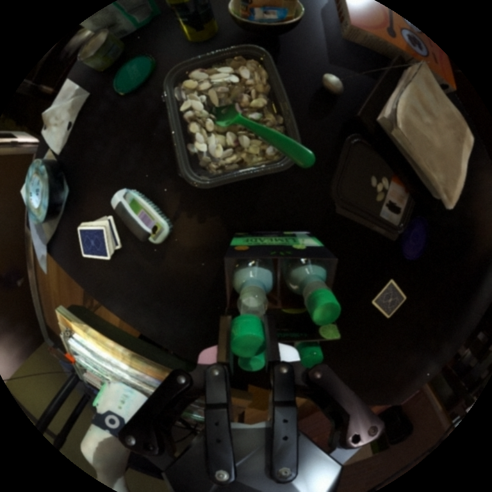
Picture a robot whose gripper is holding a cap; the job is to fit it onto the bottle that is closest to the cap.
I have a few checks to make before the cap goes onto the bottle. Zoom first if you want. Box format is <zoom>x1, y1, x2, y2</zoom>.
<zoom>190, 270, 290, 370</zoom>
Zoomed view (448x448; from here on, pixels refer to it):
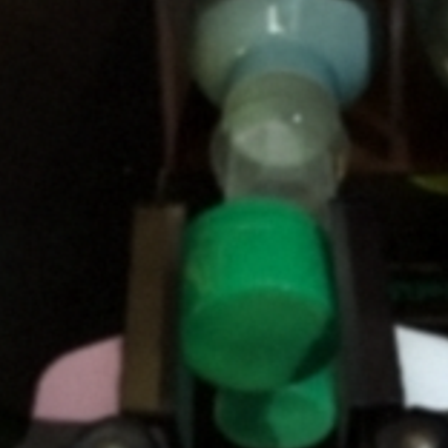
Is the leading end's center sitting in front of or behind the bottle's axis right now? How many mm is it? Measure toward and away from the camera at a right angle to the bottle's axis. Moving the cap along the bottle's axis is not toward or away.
0.2 mm in front
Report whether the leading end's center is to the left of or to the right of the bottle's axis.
left
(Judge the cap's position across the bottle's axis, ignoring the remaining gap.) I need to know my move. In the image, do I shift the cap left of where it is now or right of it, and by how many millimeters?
Right of it, 3.7 mm
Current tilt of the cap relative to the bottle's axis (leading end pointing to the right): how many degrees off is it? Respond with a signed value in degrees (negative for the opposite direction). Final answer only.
-5
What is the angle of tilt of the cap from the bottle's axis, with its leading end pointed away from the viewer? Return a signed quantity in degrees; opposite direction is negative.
0
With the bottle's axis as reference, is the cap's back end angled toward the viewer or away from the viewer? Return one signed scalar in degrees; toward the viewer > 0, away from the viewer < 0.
0
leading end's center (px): [253, 256]
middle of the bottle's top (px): [277, 218]
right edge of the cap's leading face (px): [329, 254]
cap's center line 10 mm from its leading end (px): [256, 298]
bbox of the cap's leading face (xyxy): [177, 198, 328, 307]
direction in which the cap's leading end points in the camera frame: [-0.04, -0.30, 0.95]
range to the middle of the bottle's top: 15.0 cm
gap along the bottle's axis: 10.4 mm
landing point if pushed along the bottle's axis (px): [255, 216]
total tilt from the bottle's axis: 5 degrees
